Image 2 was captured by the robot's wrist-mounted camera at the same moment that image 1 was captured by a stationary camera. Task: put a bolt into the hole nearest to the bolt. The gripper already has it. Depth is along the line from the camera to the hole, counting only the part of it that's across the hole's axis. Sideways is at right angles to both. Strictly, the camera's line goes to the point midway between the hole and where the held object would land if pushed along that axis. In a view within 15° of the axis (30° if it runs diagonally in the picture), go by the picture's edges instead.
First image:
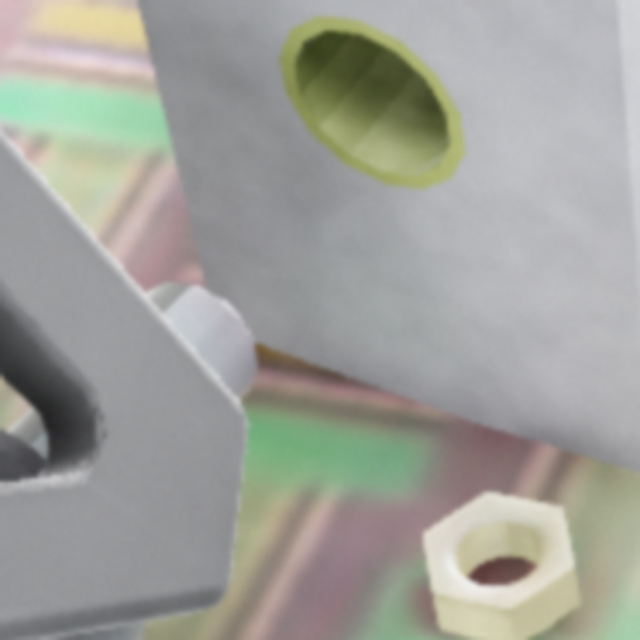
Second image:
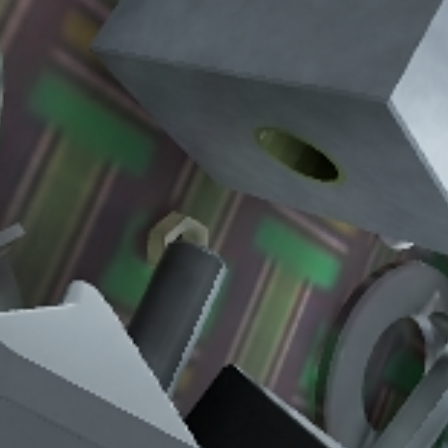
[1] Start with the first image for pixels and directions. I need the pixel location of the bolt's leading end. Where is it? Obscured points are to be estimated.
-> (208, 330)
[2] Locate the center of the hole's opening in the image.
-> (371, 104)
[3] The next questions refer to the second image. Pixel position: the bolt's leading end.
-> (199, 251)
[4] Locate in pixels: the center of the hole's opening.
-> (299, 156)
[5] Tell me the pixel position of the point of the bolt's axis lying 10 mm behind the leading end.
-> (173, 309)
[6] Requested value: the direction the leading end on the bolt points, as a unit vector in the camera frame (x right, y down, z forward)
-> [0.42, -0.82, 0.39]
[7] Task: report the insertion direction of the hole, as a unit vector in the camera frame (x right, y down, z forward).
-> [0.51, -0.80, 0.30]
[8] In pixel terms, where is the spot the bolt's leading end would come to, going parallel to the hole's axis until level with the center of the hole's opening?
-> (264, 141)
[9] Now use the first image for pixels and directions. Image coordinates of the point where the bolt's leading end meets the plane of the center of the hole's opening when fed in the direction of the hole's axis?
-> (355, 153)
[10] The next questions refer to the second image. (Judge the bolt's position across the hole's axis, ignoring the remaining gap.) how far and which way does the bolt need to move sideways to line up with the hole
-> 6.1 mm right
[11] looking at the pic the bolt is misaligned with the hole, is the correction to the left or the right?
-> to the right
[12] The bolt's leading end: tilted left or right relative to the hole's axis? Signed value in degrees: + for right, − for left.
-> -6
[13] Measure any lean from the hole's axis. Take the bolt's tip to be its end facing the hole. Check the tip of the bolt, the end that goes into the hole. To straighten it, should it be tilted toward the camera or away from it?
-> Toward the camera
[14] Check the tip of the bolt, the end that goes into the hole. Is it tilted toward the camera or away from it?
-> Away from it
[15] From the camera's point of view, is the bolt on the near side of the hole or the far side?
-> The far side.
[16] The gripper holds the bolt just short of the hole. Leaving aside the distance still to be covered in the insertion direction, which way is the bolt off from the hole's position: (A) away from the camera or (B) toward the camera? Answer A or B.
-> A
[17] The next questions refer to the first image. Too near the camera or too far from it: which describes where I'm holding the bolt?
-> Too far from it.
